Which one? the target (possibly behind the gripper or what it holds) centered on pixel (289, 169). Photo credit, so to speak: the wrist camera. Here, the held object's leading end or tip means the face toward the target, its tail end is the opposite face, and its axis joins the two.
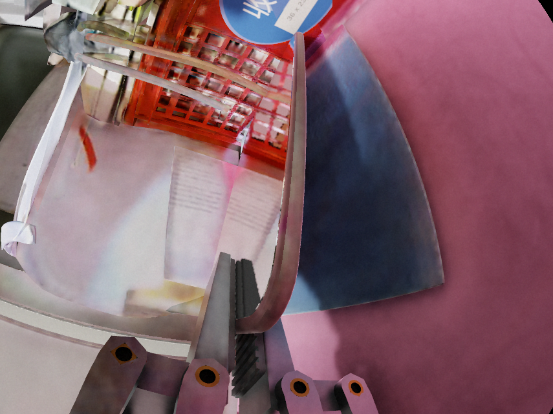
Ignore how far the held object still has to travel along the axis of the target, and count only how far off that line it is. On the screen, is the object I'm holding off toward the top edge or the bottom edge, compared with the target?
bottom
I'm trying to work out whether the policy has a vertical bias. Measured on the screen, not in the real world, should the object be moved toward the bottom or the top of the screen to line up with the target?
Top
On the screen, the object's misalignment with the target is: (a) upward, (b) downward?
(b) downward
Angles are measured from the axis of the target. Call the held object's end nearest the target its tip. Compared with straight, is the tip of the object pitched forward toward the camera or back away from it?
The tip is pitched forward toward the camera.
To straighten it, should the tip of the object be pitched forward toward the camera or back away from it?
The tip should be pitched back away from the camera.
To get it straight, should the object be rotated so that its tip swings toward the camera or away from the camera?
Away from the camera
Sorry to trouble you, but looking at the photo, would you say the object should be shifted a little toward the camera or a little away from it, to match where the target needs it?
away
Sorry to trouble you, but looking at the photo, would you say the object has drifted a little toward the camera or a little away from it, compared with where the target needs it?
toward
